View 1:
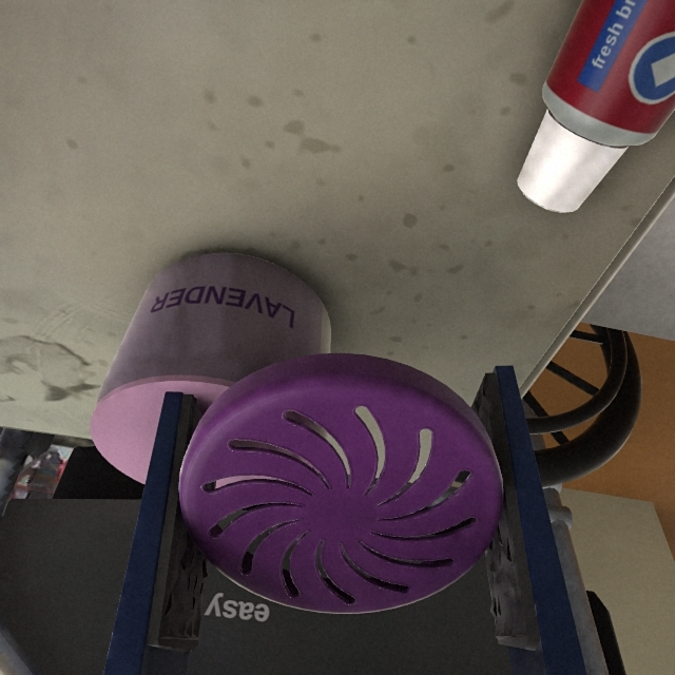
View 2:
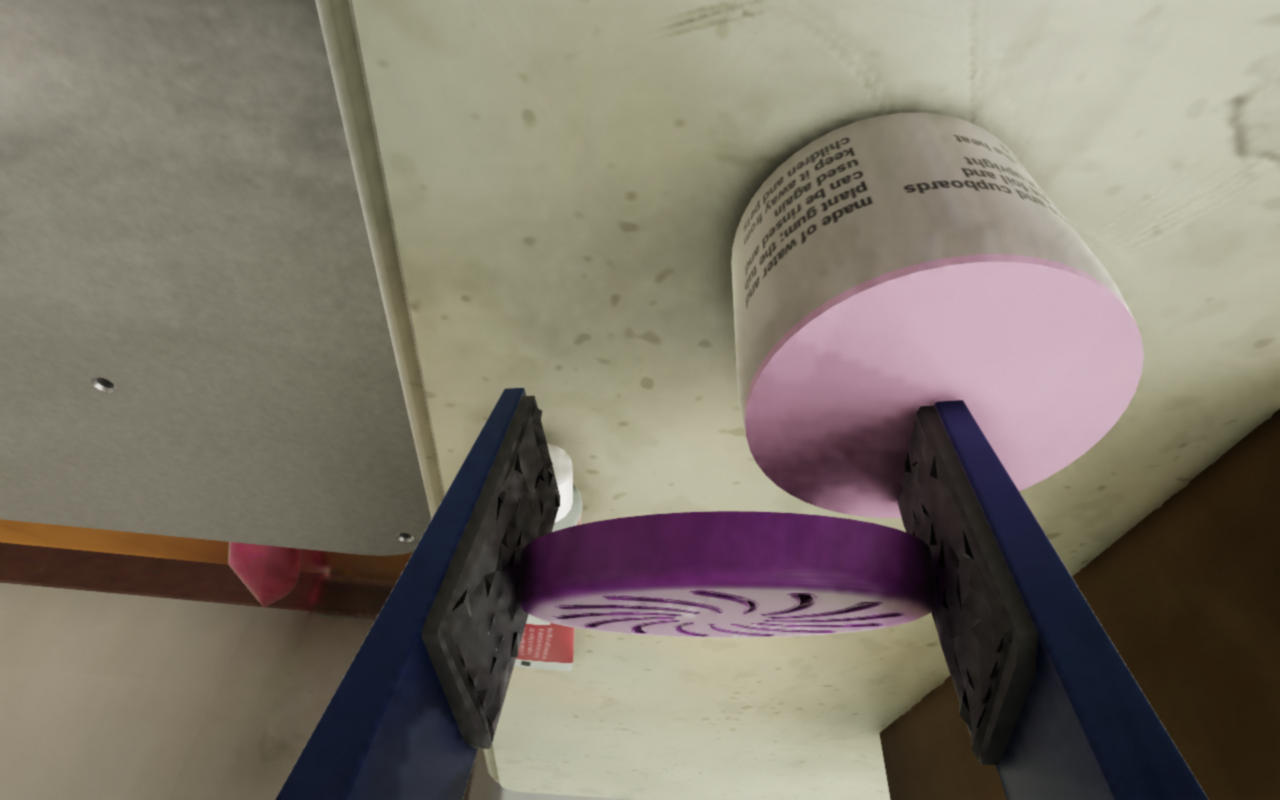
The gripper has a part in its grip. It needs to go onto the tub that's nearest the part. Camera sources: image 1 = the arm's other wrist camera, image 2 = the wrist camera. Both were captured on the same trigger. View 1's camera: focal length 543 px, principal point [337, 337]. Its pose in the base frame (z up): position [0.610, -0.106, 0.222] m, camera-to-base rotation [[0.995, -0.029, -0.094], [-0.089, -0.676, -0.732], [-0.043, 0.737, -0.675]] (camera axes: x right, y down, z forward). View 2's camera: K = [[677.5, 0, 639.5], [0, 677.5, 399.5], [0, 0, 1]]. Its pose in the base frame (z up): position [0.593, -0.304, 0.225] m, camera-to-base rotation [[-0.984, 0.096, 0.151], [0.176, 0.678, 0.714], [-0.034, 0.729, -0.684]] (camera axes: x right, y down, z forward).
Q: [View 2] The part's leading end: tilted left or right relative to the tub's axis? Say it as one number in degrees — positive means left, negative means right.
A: -4
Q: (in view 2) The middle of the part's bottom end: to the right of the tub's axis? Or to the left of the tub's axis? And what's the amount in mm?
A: 35.7 mm left
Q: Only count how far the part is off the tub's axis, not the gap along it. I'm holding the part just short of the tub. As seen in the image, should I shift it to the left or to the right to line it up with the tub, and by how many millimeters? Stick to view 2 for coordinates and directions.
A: To the right, 35.7 mm
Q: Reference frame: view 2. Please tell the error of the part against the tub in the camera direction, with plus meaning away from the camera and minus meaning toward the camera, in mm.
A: +9.0 mm
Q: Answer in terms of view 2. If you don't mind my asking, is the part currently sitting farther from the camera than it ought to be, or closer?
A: farther
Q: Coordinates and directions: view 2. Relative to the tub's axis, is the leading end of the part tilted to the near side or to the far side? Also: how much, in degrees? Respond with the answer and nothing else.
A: 18 degrees to the near side
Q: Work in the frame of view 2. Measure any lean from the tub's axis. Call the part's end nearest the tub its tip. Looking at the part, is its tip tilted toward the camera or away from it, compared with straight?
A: toward
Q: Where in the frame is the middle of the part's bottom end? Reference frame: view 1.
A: [340, 484]
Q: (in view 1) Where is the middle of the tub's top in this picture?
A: [209, 451]
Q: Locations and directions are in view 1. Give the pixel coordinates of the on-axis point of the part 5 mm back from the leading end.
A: [340, 503]
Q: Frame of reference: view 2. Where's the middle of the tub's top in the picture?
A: [931, 415]
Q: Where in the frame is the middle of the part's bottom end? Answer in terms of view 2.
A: [719, 564]
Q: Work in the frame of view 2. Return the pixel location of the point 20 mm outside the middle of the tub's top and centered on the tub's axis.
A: [970, 526]
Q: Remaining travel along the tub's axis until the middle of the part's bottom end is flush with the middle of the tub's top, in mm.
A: 15.8 mm
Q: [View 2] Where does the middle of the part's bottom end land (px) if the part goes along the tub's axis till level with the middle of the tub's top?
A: [715, 483]
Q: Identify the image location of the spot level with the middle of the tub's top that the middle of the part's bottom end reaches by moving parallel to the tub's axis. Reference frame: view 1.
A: [343, 419]
